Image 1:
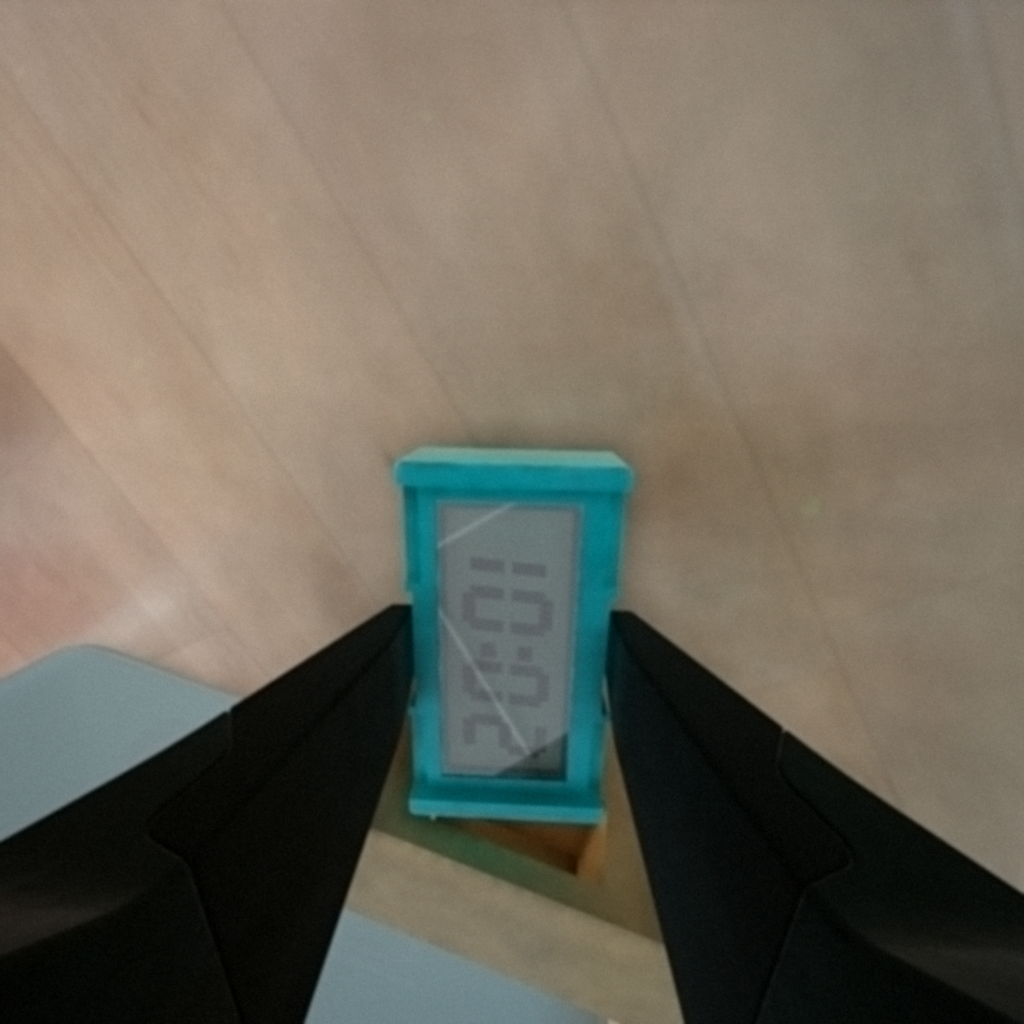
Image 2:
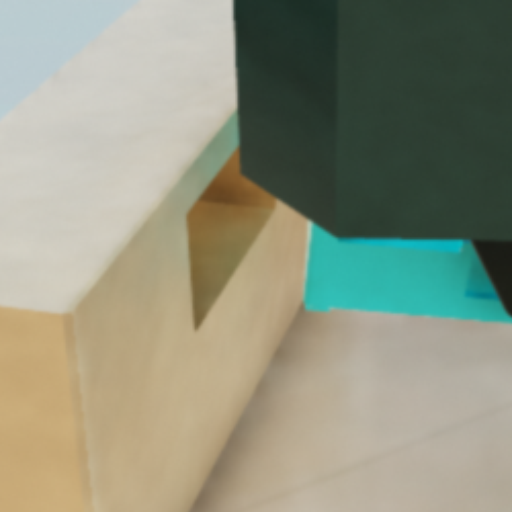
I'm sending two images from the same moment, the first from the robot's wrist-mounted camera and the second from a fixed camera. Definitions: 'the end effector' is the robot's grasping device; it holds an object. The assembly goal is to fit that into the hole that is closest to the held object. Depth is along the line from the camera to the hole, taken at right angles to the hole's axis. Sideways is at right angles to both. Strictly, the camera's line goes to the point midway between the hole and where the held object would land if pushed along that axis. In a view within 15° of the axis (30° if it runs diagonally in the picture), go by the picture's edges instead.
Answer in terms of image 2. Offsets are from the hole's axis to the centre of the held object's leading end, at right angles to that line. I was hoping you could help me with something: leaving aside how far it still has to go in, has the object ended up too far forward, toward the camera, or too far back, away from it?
back

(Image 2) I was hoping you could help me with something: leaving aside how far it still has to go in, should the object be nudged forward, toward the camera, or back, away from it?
forward

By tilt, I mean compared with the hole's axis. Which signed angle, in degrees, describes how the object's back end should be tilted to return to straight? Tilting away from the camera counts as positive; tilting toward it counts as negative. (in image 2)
-16°

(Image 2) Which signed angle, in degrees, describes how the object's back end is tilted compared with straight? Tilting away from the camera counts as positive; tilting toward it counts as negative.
+16°

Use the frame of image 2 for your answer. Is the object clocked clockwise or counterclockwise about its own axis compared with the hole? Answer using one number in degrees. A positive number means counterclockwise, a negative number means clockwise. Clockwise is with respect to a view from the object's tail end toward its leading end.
+9

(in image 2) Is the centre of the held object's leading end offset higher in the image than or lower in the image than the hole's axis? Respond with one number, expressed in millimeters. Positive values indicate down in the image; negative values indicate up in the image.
-5
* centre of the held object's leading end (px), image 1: [507, 782]
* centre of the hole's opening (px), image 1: [523, 809]
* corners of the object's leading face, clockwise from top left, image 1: [428, 747], [591, 754], [602, 824], [409, 815]
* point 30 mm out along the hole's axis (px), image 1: [567, 704]
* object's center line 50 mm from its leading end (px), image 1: [513, 531]
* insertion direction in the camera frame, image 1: [-0.24, 0.88, 0.42]
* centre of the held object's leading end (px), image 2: [312, 182]
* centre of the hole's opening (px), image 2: [235, 210]
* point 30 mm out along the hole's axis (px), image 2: [457, 234]
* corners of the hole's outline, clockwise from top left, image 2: [272, 101], [276, 207], [194, 334], [186, 214]
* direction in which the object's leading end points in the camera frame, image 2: [-0.99, -0.10, -0.07]
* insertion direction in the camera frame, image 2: [-0.97, -0.08, 0.21]
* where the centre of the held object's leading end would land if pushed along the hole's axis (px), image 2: [247, 176]
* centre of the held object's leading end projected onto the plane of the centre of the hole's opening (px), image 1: [496, 812]
